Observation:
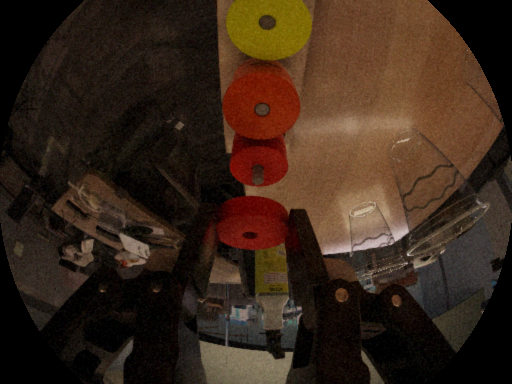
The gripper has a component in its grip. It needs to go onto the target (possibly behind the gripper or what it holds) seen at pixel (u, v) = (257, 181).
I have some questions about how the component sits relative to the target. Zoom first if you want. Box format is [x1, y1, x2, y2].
[180, 140, 280, 240]
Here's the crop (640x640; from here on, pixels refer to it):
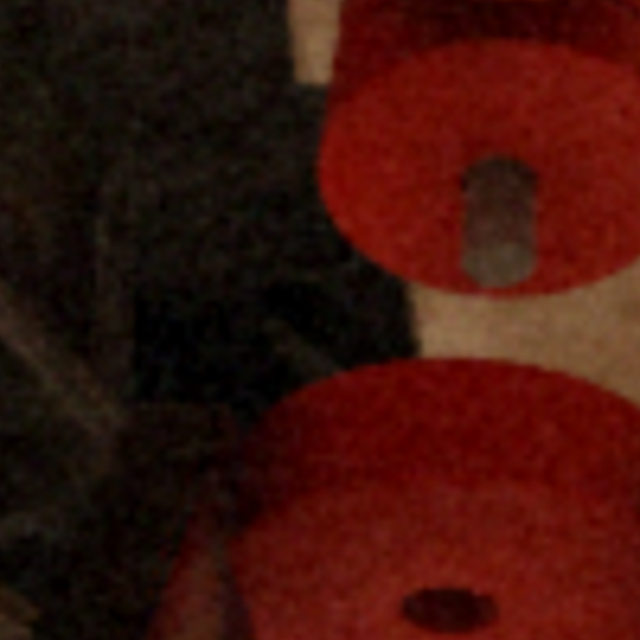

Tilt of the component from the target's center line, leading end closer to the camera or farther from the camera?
Farther

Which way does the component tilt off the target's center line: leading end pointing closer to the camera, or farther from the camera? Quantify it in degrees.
Farther, 5°

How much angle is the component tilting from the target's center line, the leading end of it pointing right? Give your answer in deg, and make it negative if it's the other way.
1
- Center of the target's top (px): (498, 267)
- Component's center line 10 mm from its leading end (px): (458, 611)

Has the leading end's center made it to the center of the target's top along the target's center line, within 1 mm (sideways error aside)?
No
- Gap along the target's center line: 23.9 mm
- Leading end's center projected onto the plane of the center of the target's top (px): (469, 266)
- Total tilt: 5°
